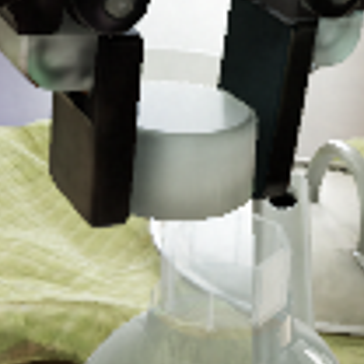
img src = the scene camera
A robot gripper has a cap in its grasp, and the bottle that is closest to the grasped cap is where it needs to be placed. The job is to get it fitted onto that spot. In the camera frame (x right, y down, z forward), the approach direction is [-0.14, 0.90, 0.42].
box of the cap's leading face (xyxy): [91, 157, 252, 222]
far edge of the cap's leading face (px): (176, 157)
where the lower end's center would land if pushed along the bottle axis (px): (172, 215)
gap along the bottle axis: 6.1 mm
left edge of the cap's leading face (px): (91, 183)
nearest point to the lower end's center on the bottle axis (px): (228, 210)
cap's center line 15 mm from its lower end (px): (177, 115)
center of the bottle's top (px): (226, 238)
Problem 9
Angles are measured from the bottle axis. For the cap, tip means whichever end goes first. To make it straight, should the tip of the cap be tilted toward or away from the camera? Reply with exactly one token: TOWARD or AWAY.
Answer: AWAY
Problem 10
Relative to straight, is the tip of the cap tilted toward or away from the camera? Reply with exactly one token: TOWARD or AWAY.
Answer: TOWARD
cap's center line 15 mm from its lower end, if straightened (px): (176, 116)
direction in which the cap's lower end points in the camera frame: [-0.15, 0.92, 0.37]
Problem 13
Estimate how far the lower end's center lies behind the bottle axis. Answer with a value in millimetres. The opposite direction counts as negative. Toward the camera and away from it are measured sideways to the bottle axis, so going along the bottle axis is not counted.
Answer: 8.0
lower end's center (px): (173, 188)
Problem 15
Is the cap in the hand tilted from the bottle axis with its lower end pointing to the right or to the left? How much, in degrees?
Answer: left, 1 degree
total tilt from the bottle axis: 3 degrees
